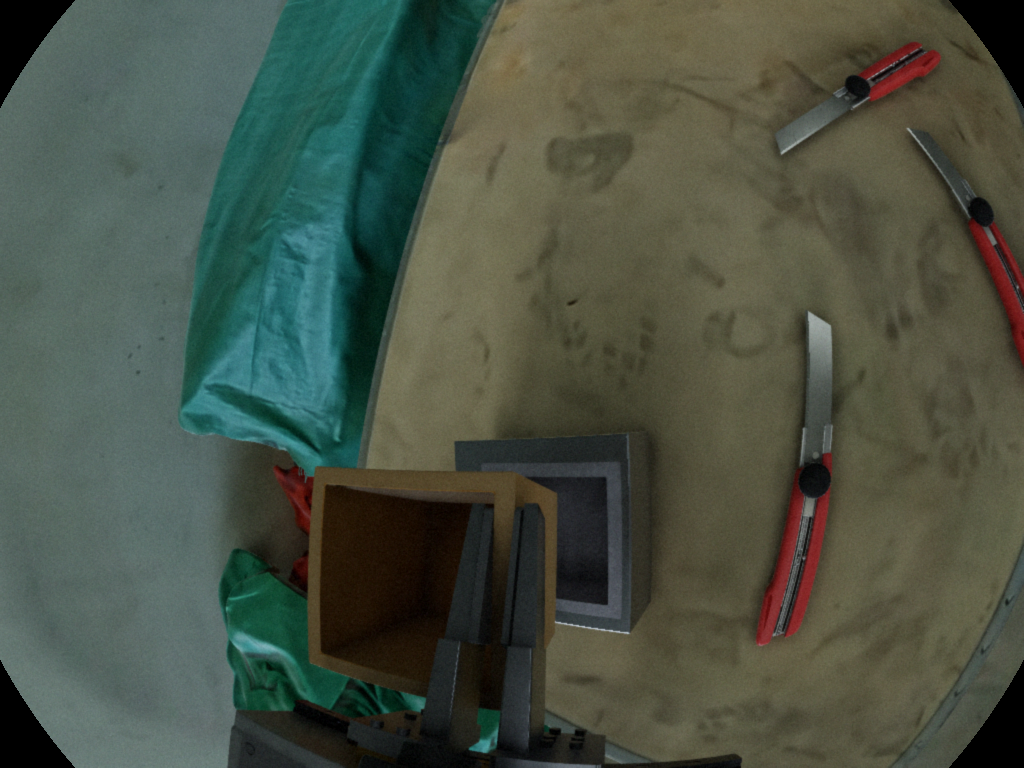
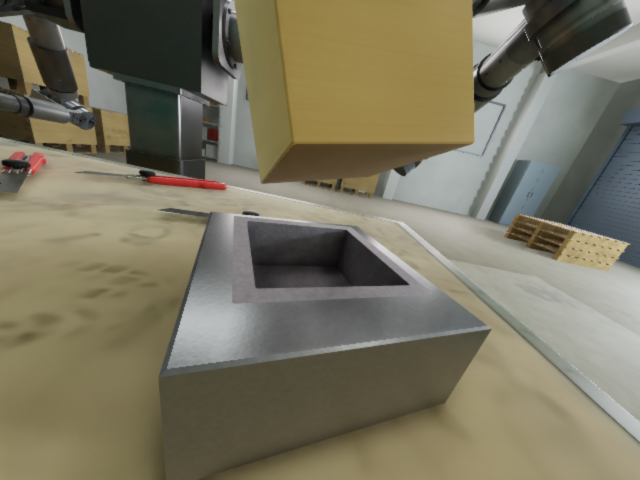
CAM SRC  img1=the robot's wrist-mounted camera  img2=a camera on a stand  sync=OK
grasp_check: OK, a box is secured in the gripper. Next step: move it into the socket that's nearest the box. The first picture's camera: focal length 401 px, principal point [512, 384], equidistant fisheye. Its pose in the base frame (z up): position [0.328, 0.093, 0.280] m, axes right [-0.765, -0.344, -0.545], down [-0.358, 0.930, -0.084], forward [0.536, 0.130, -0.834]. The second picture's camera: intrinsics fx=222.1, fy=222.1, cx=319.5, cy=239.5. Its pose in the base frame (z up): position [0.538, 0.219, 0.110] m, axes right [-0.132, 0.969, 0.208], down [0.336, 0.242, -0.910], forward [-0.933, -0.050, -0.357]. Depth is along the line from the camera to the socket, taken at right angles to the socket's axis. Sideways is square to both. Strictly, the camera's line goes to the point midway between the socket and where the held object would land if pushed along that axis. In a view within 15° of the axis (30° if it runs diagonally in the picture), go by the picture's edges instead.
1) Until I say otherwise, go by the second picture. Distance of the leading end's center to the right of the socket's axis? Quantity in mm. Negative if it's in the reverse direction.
+5.9
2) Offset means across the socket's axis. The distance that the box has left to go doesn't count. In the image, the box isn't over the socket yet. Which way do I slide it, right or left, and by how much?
Left, 5.9 mm
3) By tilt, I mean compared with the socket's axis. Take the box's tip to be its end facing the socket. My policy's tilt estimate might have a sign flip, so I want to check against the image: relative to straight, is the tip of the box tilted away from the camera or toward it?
The tip is tilted toward the camera.
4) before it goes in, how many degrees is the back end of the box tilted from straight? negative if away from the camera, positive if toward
-12°
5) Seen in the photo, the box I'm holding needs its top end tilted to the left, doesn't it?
No
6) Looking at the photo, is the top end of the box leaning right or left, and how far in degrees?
Left, 20°
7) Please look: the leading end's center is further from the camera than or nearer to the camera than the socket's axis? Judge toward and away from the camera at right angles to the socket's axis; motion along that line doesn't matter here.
nearer
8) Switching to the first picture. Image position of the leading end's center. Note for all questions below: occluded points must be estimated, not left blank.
[485, 561]
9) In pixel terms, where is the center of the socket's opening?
[547, 539]
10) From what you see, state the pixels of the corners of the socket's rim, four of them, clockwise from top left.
[492, 475], [606, 476], [608, 605], [497, 587]
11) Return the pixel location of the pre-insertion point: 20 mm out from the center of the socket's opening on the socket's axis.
[531, 547]
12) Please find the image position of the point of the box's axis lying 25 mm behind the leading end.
[470, 566]
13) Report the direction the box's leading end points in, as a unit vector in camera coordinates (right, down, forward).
[0.24, 0.33, 0.91]
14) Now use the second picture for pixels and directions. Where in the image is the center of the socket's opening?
[317, 248]
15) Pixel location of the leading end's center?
[346, 167]
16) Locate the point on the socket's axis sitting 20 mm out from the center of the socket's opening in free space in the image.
[324, 219]
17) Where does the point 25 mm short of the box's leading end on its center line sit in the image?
[342, 117]
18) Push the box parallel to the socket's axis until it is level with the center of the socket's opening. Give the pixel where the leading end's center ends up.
[325, 256]
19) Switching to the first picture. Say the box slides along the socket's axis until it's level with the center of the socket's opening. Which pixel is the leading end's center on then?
[533, 540]
